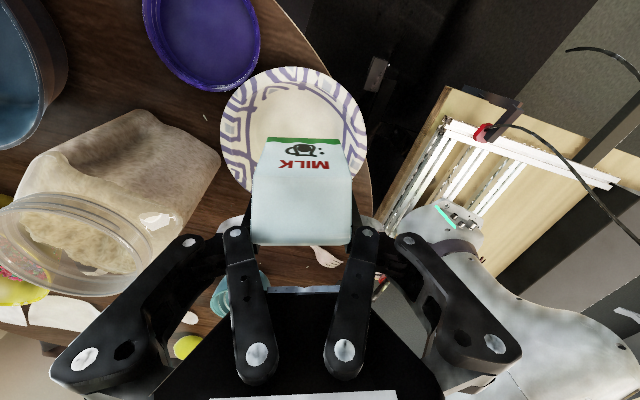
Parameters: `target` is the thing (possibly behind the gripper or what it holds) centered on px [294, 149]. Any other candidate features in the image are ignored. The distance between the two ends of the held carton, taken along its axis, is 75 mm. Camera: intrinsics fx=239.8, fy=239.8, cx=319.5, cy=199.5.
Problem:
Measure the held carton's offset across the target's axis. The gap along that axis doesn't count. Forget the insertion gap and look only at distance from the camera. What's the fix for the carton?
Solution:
Move it away from the camera.
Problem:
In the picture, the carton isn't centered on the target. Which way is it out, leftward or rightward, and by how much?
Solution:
Rightward, 8.0 mm
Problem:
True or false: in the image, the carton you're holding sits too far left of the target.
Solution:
False
